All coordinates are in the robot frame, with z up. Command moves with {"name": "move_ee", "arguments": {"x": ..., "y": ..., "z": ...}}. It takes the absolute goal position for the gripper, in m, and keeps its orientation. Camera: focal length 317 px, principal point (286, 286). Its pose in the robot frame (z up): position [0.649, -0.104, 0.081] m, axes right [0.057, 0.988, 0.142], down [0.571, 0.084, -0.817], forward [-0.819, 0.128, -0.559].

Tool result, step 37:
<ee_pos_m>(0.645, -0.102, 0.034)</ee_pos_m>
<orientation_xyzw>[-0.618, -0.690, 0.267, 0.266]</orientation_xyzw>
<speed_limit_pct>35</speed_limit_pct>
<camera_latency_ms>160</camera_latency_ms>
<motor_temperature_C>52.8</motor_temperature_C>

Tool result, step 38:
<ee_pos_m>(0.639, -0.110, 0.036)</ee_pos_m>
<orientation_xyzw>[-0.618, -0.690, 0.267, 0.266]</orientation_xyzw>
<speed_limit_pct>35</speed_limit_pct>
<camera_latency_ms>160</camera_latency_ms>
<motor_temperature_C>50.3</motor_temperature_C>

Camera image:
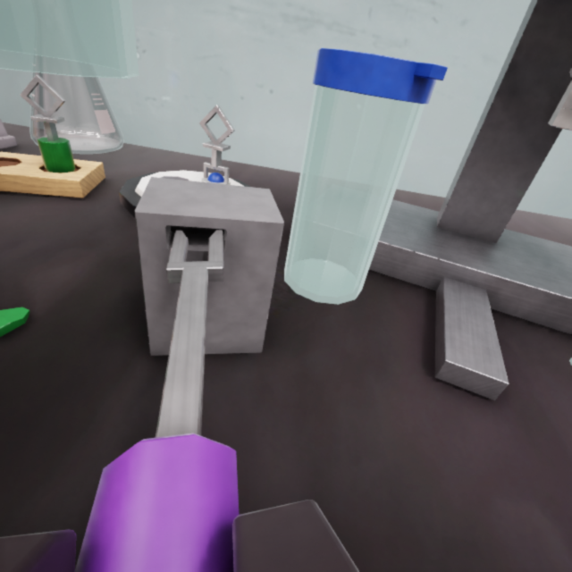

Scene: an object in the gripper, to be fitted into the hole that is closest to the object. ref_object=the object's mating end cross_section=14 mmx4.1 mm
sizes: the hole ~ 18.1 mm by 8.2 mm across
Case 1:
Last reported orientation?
[-0.618, -0.690, 0.267, 0.266]
